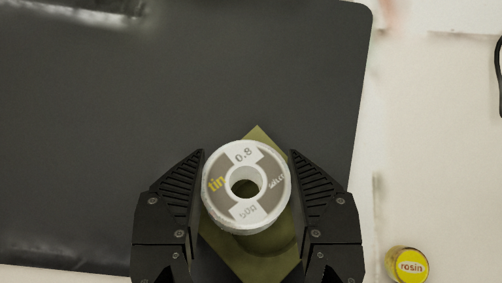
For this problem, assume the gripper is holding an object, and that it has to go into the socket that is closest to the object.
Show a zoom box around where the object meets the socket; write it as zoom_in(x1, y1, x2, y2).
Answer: zoom_in(110, 93, 300, 283)
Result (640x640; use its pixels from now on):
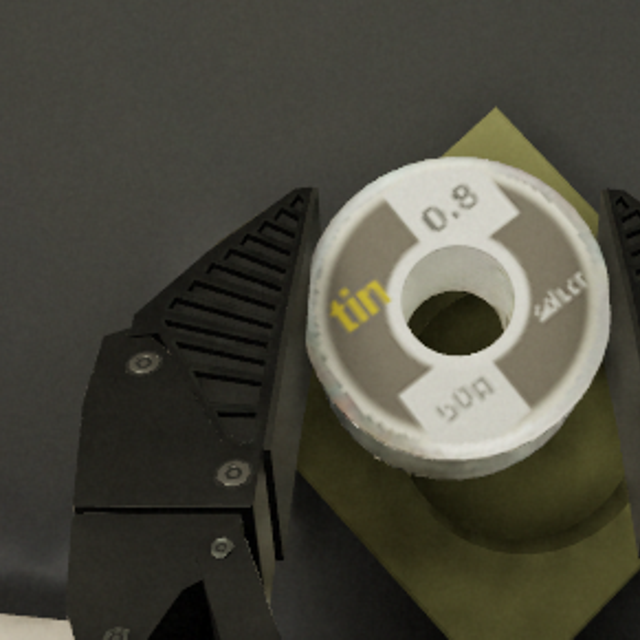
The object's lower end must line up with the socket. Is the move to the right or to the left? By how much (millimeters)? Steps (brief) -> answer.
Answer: Leading end at (454, 339), socket at (527, 412)
Gap along the axis ≈ 7.3 mm
Pushed straight in, it lands at (453, 339)
Its miss has a component of 73.8 px to the left
Scale that way ≈ 4.64 px/mm
Offset = 73.8 / 4.64 = 15.9 mm
Answer: right, 15.9 mm
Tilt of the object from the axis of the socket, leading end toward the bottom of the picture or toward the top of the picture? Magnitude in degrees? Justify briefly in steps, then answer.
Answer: Leading end at (454, 339)
30 mm back along its center line: (461, 299)
If it were straight, that would be at (460, 336)
The difference has a component of 37.4 px toward the top of the picture
At about 5.54 px/mm, that's 37.4 / 5.54 = 6.8 mm
Its rear end leans asin(6.8 / 30) = 13° that way, so its leading end points toward the bottom of the picture
Answer: down, 13°
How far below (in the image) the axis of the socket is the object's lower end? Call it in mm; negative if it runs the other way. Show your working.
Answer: Leading end at (454, 339), socket at (527, 412)
Gap along the axis ≈ 7.3 mm
Pushed straight in, it lands at (453, 339)
Its miss has a component of 73.1 px toward the top of the picture
Scale that way ≈ 4.75 px/mm
Offset = 73.1 / 4.75 = 15.4 mm
Answer: -15.4
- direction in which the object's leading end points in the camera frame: [-0.06, 0.39, 0.92]
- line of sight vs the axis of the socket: 7°
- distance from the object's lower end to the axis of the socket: 22.1 mm
